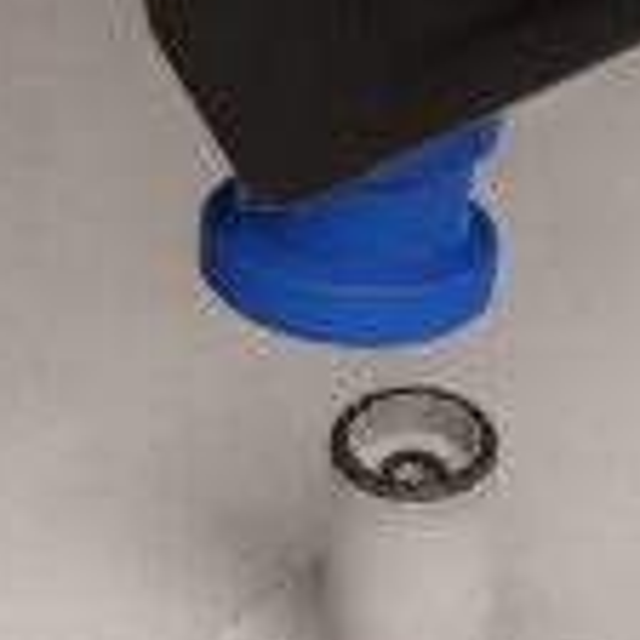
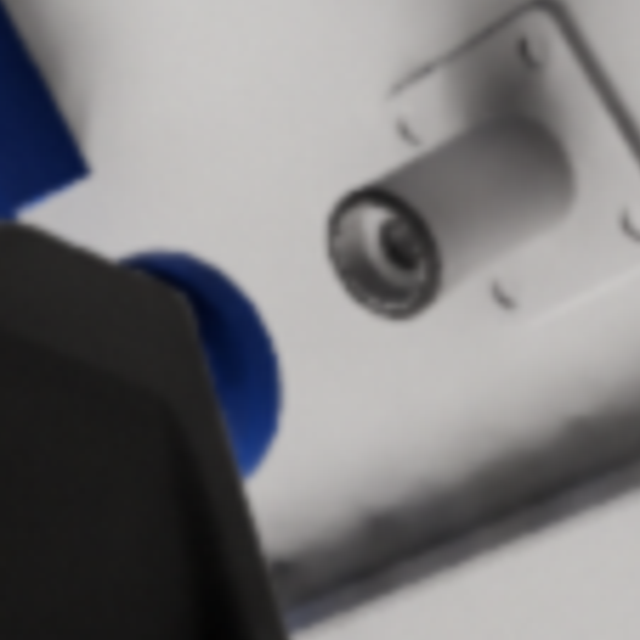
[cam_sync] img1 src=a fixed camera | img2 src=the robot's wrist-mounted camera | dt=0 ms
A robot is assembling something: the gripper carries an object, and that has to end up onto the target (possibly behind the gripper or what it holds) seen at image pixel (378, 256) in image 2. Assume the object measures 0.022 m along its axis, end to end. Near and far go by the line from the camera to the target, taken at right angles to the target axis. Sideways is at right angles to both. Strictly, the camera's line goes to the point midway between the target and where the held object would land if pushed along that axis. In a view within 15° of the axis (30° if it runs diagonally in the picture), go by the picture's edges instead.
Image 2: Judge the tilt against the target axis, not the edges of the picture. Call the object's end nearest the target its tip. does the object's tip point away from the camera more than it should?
yes
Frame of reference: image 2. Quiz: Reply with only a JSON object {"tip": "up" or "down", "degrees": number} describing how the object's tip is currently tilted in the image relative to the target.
{"tip": "down", "degrees": 4}
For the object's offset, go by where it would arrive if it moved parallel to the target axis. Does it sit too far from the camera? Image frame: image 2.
Yes.
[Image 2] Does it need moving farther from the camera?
No.
